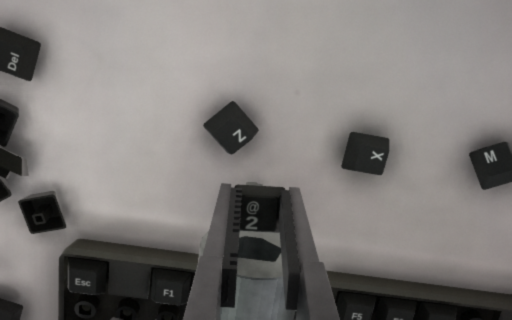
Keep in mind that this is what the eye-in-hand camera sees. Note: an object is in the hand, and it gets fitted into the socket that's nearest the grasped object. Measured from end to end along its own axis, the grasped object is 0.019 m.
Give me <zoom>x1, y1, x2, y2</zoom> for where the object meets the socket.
<zoom>190, 170, 340, 320</zoom>
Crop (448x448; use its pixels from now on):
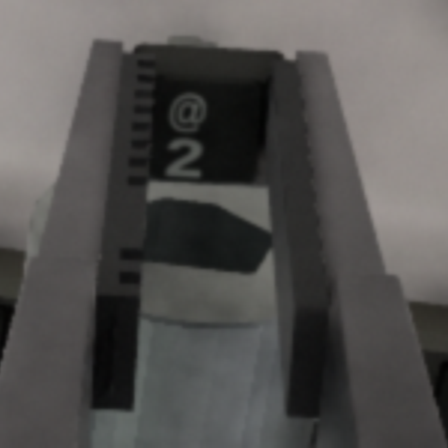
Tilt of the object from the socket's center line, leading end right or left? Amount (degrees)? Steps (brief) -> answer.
Leading end at (200, 189)
10 mm back along its center line: (205, 116)
If it were straight, that would be at (211, 117)
The difference has a component of 6.4 px left
At about 8.31 px/mm, that's 6.4 / 8.31 = 0.8 mm
Its back end leans asin(0.8 / 10) = 5° that way, so its leading end points right
Final answer: 5 degrees right
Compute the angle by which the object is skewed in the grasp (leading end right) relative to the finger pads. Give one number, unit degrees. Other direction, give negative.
0
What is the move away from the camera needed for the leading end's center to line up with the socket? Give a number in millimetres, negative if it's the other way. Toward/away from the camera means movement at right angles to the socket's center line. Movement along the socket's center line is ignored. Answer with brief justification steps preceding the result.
Leading end at (200, 189), socket at (189, 232)
Gap along the axis ≈ 8.2 mm
Pushed straight in, it lands at (191, 246)
Its miss has a component of 13.2 px toward the camera
Scale that way ≈ 4.16 px/mm
Offset = 13.2 / 4.16 = 3.2 mm
Final answer: 3.2
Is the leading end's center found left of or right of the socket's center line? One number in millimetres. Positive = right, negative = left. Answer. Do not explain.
0.5
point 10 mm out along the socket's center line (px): (200, 163)
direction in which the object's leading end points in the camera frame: [-0.06, 0.93, 0.37]
